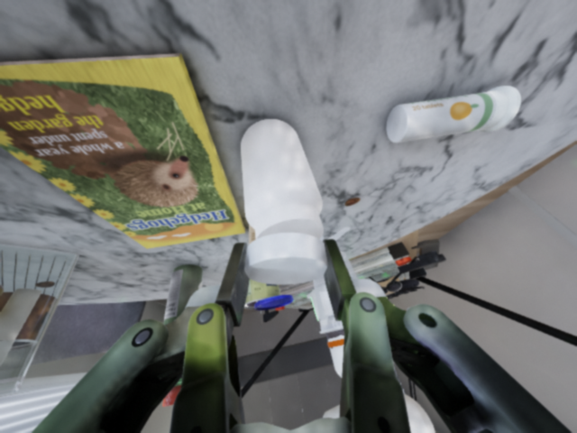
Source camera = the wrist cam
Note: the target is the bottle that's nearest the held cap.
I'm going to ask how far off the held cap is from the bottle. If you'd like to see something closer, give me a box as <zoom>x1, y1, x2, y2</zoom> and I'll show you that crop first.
<zoom>210, 170, 350, 310</zoom>
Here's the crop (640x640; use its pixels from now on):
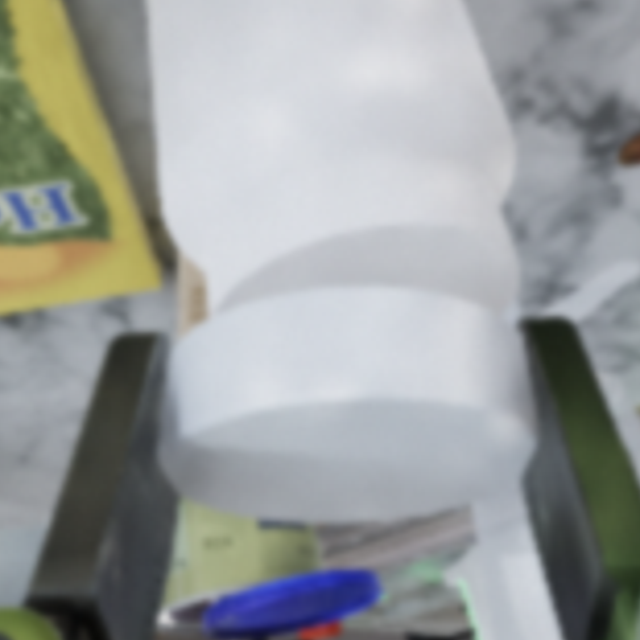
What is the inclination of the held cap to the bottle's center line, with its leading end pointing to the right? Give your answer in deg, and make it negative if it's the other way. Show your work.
Leading end at (348, 375)
10 mm back along its center line: (352, 449)
If it were straight, that would be at (363, 448)
The difference has a component of 11.2 px to the left
At about 8.04 px/mm, that's 11.2 / 8.04 = 1.4 mm
Its rear end leans asin(1.4 / 10) = 8° that way, so its leading end points to the right
Answer: +8
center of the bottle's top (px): (369, 314)
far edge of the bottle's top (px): (379, 376)
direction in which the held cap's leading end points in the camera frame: [-0.05, -0.82, 0.57]
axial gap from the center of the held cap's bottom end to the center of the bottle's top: 6.1 mm
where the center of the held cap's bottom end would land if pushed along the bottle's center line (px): (340, 334)
